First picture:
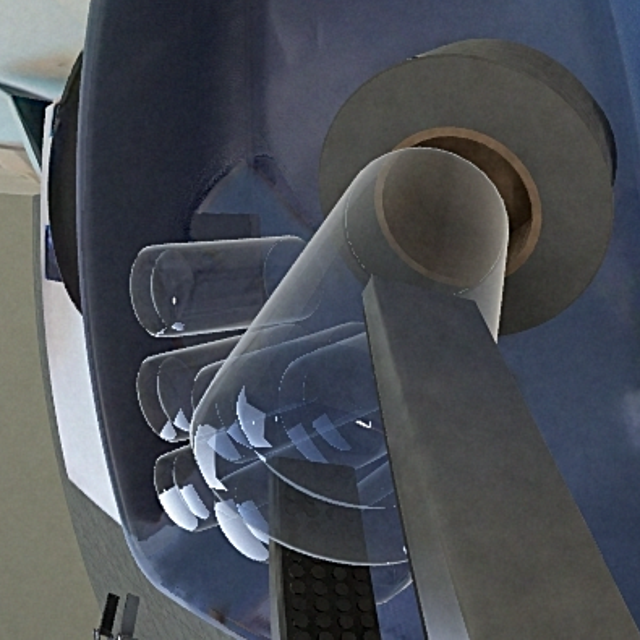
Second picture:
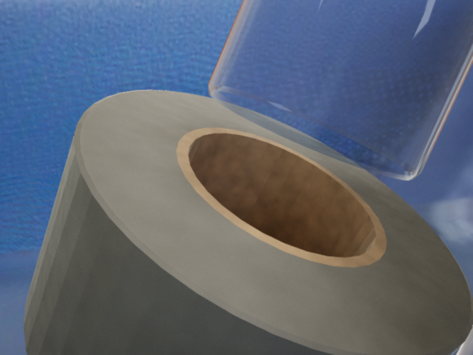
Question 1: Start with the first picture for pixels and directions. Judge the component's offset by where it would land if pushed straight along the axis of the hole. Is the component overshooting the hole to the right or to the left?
left
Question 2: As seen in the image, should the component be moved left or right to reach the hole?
Right
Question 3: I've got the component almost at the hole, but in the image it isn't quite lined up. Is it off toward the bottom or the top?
top
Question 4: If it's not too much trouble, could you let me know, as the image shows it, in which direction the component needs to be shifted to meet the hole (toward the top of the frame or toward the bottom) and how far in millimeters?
Toward the bottom of the frame, 2.0 mm
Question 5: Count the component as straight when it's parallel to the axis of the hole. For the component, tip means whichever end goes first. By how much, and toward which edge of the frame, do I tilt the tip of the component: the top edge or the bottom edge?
3° toward the top edge
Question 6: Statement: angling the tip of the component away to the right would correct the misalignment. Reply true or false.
true
